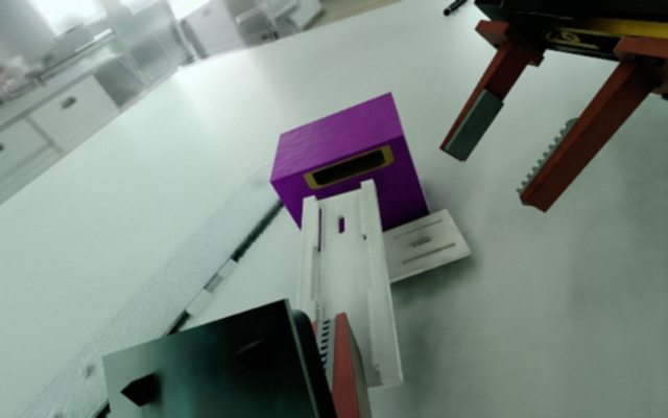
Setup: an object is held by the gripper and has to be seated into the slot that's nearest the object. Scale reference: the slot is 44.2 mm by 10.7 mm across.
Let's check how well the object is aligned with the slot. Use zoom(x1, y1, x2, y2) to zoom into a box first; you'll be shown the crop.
zoom(200, 100, 480, 380)
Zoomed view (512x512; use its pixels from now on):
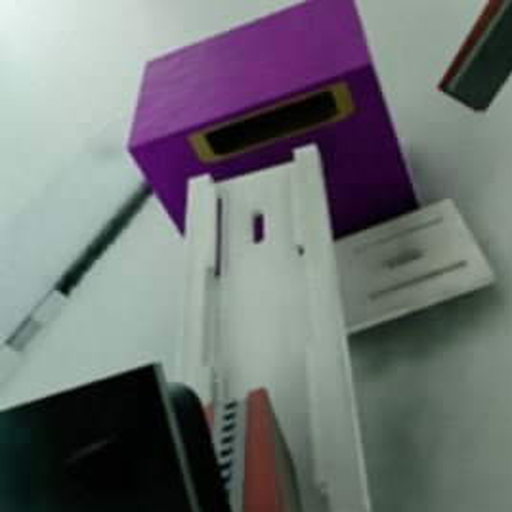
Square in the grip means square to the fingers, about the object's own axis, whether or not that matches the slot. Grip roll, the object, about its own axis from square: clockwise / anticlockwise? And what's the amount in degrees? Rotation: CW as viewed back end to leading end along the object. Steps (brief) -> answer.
Across its leading end, its midline runs from (192, 186) to (318, 151)
Square in the fingers, that would run from (191, 184) to (319, 153)
So it's rolled about 2° anticlockwise
Final answer: 2 degrees anticlockwise
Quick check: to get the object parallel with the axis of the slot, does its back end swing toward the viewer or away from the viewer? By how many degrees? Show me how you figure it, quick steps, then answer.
If it were straight, the object would be seen about 37° from end-on
It's seen about 41° from end-on
Its back end leans 41 - 37 = 4° away from the viewer, so its leading end points toward the viewer
Final answer: 4 degrees toward
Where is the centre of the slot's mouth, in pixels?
(271, 125)
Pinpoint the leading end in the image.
(254, 169)
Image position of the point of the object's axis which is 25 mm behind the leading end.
(256, 227)
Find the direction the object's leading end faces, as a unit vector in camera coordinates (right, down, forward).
[-0.01, -0.68, 0.73]
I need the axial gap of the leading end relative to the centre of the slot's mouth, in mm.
22.0
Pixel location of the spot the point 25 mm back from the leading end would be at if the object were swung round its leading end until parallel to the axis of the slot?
(255, 223)
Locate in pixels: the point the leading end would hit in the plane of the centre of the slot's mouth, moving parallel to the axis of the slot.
(253, 128)
